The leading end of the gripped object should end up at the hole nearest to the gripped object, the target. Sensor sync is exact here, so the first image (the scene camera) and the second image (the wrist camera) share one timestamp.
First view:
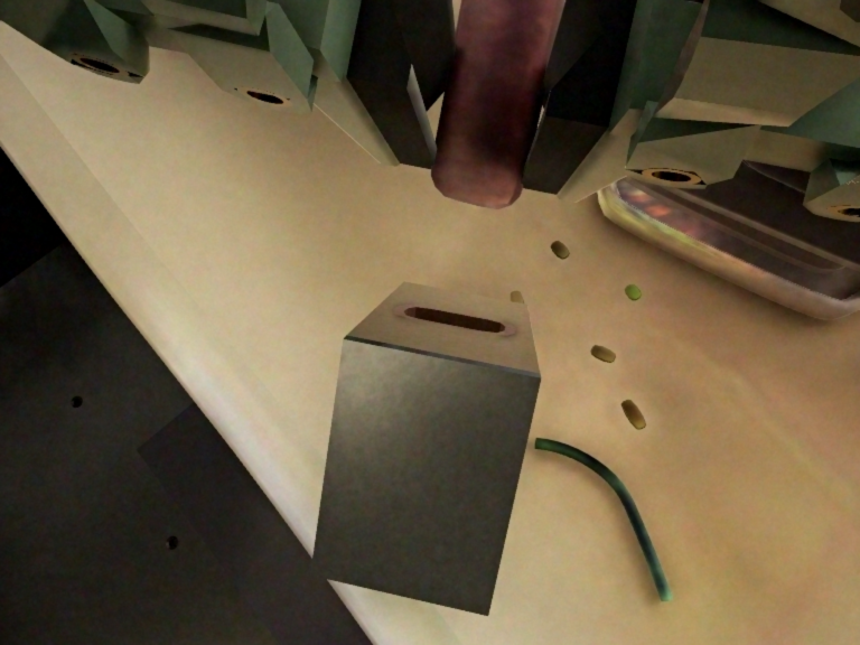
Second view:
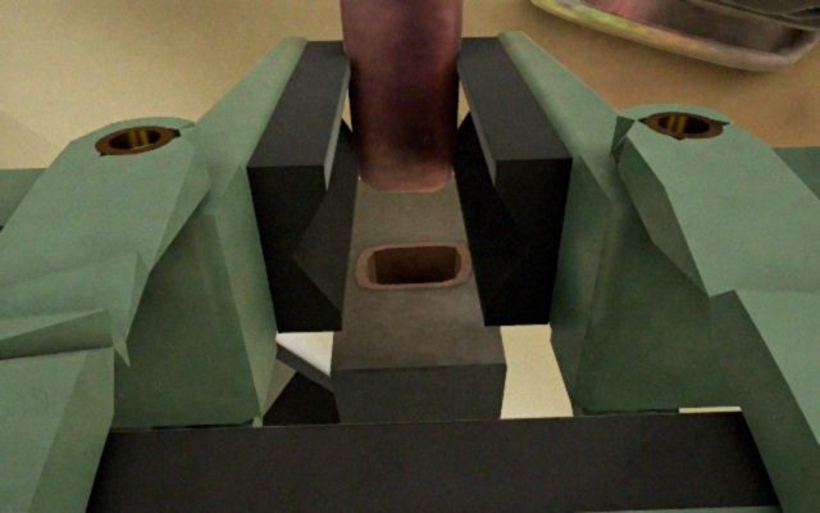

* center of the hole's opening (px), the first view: (455, 319)
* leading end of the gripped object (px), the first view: (474, 205)
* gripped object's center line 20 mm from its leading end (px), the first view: (495, 99)
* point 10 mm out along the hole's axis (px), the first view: (463, 273)
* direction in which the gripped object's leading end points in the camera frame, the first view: [-0.18, 0.95, 0.24]
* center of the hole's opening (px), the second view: (413, 264)
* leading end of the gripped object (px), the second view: (409, 184)
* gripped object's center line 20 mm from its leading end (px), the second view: (406, 88)
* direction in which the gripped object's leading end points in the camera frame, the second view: [0.02, 0.72, 0.70]
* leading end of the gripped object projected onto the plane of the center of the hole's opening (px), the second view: (413, 273)
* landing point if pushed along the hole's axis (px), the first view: (453, 321)
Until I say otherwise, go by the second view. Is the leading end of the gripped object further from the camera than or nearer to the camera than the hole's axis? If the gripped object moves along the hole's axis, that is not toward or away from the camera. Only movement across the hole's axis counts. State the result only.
nearer
